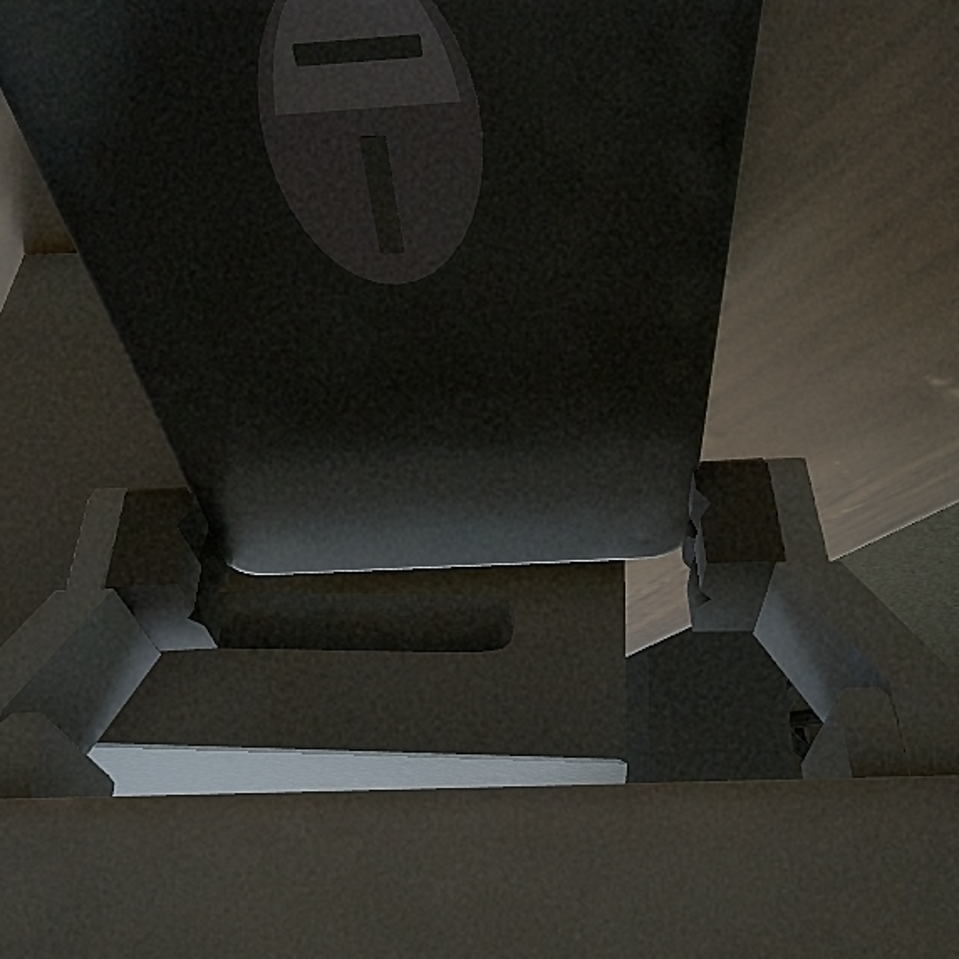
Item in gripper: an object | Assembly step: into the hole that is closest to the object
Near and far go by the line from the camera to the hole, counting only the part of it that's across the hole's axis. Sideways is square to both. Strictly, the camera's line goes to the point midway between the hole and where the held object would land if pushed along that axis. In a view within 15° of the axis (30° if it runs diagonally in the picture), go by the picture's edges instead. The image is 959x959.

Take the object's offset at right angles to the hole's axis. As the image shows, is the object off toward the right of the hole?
Yes

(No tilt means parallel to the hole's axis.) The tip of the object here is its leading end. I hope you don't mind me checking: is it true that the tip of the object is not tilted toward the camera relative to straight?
No

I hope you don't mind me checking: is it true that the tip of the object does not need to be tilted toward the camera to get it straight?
Yes

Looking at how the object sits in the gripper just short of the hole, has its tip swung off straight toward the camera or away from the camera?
Its tip has swung 5° toward the camera.

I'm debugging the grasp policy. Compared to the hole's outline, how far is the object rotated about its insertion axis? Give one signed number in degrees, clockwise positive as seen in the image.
-4°

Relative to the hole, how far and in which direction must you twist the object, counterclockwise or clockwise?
Twist it 4° clockwise.

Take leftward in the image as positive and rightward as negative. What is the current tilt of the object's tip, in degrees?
3°

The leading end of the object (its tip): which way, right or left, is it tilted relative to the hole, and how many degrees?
Left, 3°

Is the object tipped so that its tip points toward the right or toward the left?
Its tip points toward the left.
